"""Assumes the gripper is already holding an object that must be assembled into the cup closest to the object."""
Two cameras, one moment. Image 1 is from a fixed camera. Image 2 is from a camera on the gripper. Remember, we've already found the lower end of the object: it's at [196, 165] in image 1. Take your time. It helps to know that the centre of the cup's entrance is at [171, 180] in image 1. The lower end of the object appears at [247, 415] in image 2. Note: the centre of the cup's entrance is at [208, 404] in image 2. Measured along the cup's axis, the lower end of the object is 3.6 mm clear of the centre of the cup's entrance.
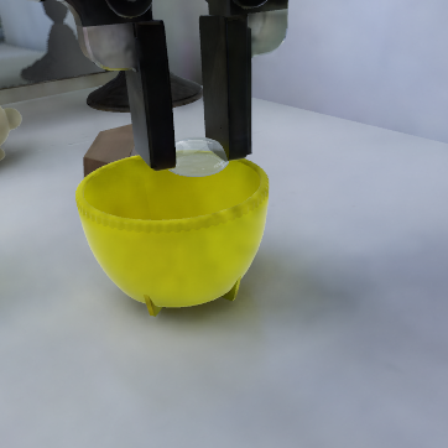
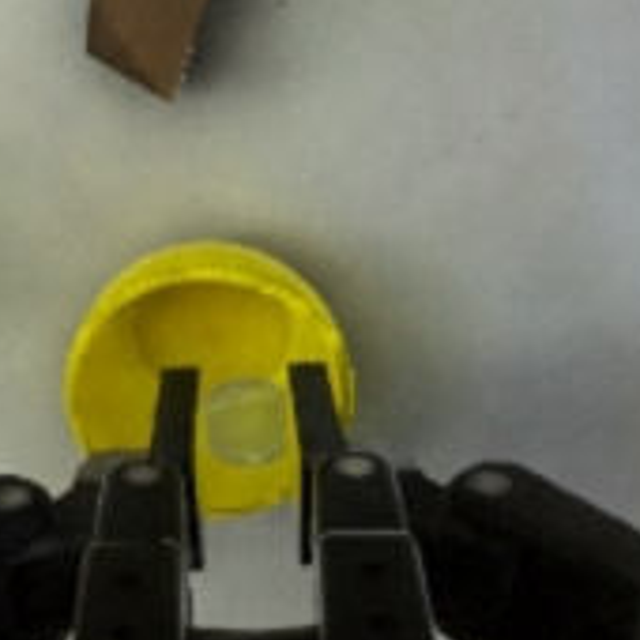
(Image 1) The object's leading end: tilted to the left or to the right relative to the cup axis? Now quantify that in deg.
Left, 2°

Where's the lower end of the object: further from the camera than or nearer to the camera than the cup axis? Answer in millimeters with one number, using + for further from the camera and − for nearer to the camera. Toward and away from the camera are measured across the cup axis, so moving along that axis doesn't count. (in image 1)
1.4

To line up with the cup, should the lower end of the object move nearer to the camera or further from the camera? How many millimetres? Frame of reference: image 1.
Nearer, 1.4 mm

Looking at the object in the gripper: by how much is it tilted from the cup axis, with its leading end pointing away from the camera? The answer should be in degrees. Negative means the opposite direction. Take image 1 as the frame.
4

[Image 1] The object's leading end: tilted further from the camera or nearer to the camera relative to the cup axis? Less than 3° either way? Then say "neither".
Further
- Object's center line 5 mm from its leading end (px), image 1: [196, 149]
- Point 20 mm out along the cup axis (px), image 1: [166, 112]
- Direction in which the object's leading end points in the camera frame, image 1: [0.03, 0.79, 0.61]
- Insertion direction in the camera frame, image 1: [0.06, 0.84, 0.55]
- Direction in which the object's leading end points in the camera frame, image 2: [-0.07, -0.44, 0.89]
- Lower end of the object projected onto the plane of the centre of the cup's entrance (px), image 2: [247, 406]
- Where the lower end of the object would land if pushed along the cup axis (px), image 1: [197, 176]
